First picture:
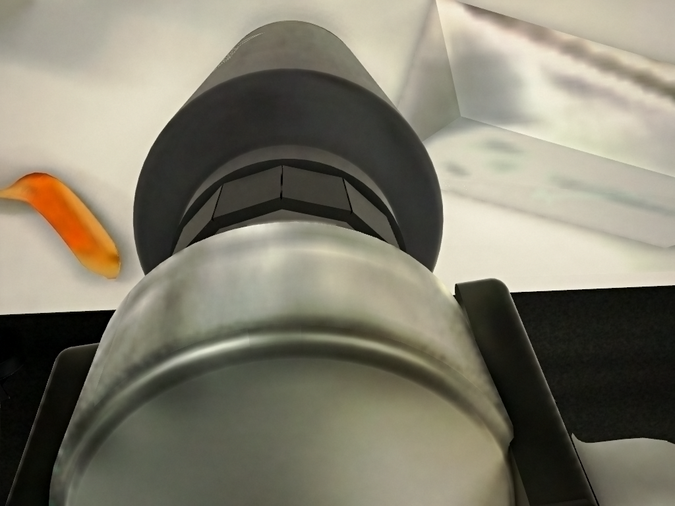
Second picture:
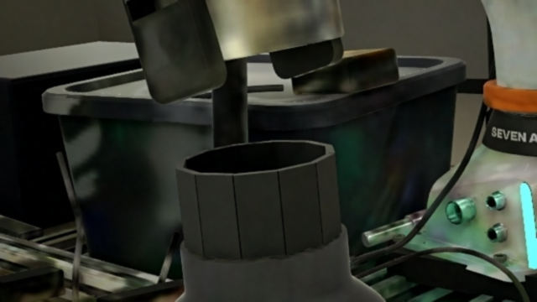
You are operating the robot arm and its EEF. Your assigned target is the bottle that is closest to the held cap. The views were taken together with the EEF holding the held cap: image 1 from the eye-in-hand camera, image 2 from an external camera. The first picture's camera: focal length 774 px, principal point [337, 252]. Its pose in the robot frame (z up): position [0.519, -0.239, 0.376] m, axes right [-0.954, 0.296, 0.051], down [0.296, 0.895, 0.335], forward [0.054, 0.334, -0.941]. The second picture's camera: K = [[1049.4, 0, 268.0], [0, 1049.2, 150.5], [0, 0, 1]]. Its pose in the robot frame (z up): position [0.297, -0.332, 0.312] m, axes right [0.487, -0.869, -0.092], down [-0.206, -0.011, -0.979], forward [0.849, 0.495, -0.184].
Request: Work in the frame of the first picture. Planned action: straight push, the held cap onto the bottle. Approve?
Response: Not yet. Tilt the held cap's tail end 6.3° toward the viewer, pivoting on its leading end. Move the held cap 3.0 mm away from the viewer. Then push it straight on.
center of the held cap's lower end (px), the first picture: [290, 396]
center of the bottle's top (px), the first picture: [289, 326]
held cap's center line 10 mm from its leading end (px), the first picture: [292, 446]
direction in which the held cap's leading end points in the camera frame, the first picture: [-0.08, -0.44, 0.90]
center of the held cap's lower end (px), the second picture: [251, 53]
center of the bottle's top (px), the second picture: [255, 155]
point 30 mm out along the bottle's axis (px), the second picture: [244, 45]
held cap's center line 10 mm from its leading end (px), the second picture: [244, 15]
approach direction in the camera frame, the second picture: [0.09, 0.98, 0.18]
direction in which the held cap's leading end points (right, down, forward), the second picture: [0.19, 0.98, 0.12]
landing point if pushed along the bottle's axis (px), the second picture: [261, 157]
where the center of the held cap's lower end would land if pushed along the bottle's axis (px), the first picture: [291, 309]
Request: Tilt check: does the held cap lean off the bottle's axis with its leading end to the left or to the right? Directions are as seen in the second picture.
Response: right
